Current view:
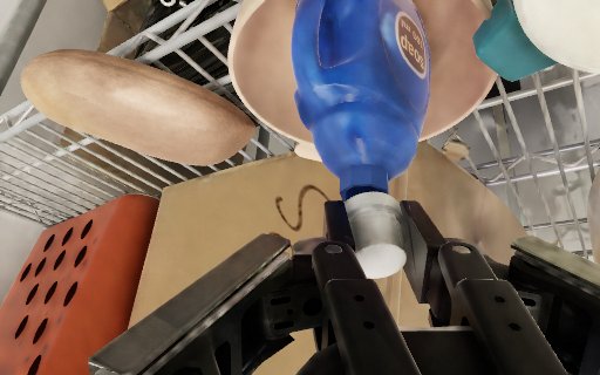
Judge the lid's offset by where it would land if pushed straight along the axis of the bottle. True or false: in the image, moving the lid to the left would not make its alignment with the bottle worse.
True
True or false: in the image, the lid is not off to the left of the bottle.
True
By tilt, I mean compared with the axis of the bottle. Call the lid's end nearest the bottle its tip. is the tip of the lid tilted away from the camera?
yes
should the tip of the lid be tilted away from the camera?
no
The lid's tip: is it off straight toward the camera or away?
Away, by 18°.
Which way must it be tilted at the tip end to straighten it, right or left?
right
